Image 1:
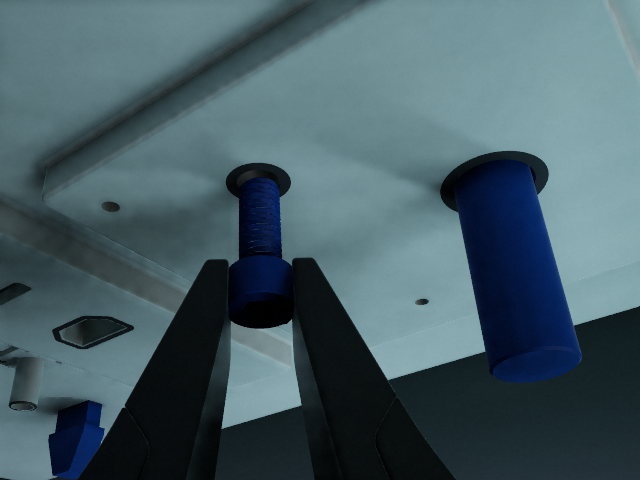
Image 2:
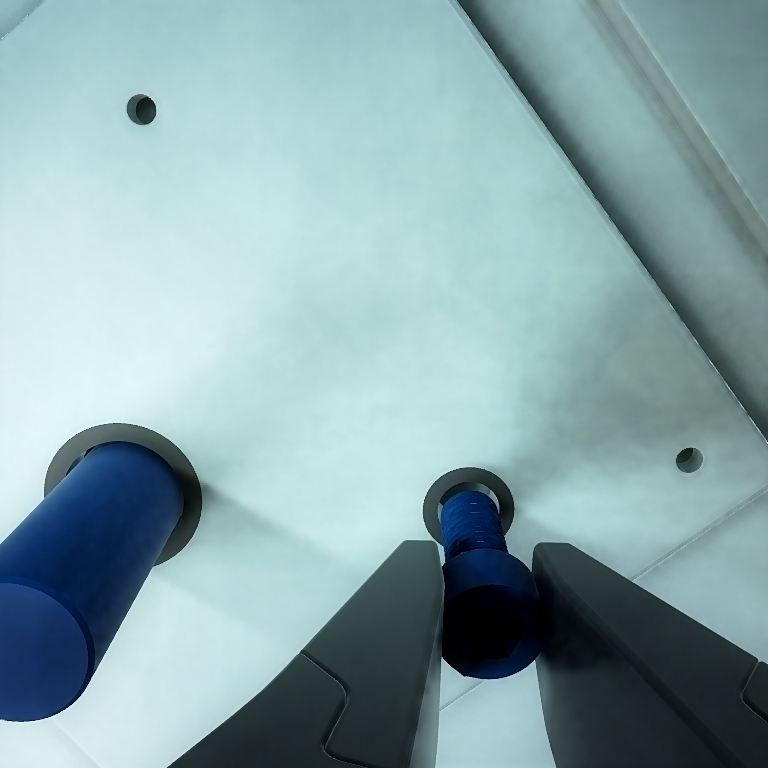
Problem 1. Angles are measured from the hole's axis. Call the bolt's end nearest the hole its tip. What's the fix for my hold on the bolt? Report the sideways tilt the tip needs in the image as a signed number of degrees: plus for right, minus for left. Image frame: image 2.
-2°
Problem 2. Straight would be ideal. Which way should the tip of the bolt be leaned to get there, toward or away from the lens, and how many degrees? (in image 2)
Away from the lens, 4°
